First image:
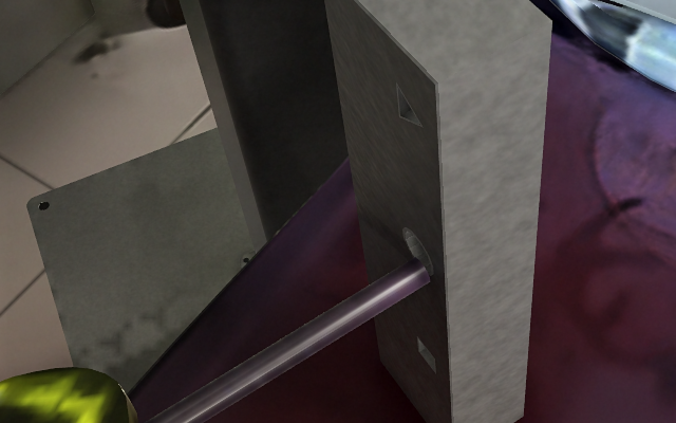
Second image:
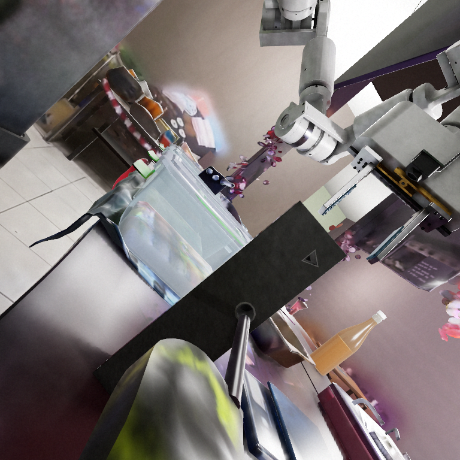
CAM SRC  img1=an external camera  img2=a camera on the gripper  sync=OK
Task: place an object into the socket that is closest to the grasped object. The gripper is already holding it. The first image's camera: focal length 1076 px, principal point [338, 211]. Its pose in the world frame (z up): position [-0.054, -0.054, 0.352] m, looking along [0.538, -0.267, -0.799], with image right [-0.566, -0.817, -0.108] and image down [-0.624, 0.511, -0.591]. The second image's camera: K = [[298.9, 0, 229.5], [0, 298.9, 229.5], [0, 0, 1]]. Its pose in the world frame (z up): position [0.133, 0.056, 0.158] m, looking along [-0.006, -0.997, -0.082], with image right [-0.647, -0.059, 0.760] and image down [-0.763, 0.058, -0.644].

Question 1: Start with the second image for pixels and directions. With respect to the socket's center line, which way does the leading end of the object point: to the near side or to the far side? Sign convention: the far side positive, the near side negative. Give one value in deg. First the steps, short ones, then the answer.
Leading end at [244, 320]
50 mm back along its center line: [239, 356]
If it were straight, that would be at [239, 351]
The difference has a component of 4.7 px to the far side
At about 1.95 px/mm, that's 4.7 / 1.95 = 2.4 mm
Its tail end leans asin(2.4 / 50) = 3° that way, so its leading end points to the near side
=> -3
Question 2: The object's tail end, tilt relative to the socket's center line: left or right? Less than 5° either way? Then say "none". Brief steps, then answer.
Leading end at [244, 320]
50 mm back along its center line: [239, 356]
If it were straight, that would be at [239, 351]
The difference has a component of 0.9 px right
At about 1.99 px/mm, that's 0.9 / 1.99 = 0.5 mm
Its tail end leans asin(0.5 / 50) = 1° that way, so its leading end points left
=> none
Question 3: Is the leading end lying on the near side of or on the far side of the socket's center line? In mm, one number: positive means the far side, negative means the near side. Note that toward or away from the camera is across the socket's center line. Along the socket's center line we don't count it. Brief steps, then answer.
The second image: leading end at [244, 320], socket at [245, 312]
The first image: leading end at [422, 269], socket at [417, 251]
Let g be the gap along the axis, d the offset away from the second image's camera, and s the offset to the right in the second image
s ≈ 0.1 mm
In the second image it looks 5.0 mm out along the axis: 0.28 g + 0.96 d = 5.0
In the first image it looks 1.5 mm out along the axis: 0.96 g + 0.09 d - 0.27 s = 1.5
Solving: g = 1.1 mm, d = 4.9 mm
=> +4.9
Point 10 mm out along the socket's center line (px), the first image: [386, 269]
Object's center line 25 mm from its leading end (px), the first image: [345, 320]
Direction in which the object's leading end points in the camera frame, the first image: [0.82, -0.52, 0.23]
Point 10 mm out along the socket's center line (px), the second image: [244, 317]
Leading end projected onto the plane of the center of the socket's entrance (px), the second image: [244, 319]
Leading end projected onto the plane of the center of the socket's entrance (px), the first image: [425, 267]
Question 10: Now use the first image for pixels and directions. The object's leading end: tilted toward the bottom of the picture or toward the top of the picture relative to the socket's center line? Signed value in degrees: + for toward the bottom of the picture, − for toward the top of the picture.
-3
